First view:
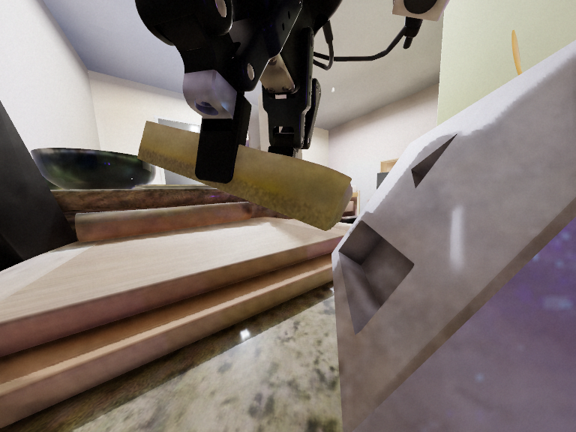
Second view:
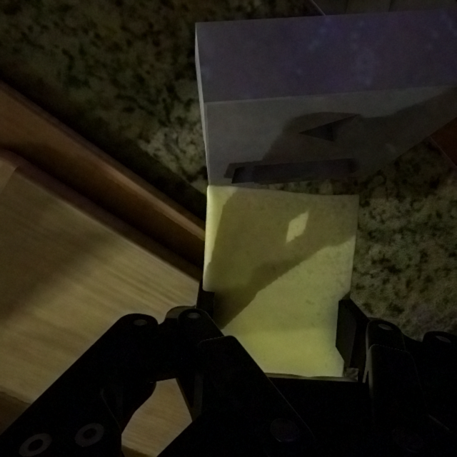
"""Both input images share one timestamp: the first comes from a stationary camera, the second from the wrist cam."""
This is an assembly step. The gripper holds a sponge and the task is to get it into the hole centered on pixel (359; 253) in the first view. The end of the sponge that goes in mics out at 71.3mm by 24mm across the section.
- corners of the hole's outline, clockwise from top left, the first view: (360, 219), (419, 262), (354, 337), (338, 250)
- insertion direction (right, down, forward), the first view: [0.84, 0.54, -0.13]
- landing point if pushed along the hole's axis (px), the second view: (276, 162)
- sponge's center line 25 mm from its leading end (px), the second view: (276, 241)
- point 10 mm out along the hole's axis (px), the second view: (301, 188)
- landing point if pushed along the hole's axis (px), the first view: (370, 221)
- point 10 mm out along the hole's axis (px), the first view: (339, 241)
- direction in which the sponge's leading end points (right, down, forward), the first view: [0.88, 0.34, -0.32]
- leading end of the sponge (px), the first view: (346, 207)
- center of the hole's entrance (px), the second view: (299, 170)
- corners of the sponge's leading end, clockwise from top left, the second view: (207, 183), (361, 194), (341, 196), (209, 187)
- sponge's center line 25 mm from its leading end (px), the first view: (303, 192)
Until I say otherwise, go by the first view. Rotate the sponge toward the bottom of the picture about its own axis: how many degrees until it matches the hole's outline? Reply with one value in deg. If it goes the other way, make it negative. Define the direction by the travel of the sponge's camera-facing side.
2
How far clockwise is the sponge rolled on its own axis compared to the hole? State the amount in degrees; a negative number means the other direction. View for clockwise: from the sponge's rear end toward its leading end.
-2
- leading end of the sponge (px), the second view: (280, 190)
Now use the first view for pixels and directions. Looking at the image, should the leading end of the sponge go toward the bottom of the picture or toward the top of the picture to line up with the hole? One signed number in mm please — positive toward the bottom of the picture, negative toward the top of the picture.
15.9
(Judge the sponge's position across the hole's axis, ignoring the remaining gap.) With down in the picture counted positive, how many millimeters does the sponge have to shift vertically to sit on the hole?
15.9 mm
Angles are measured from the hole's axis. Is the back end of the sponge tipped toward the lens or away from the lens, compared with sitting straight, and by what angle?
Away from the lens, 10°
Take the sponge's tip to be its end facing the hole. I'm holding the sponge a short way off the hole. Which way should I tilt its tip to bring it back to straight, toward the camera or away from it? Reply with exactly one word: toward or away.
away
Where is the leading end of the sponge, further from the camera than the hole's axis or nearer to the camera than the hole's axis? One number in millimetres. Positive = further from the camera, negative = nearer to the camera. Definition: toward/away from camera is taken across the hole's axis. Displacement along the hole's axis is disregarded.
14.2
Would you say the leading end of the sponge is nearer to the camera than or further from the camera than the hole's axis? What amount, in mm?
14.2 mm further
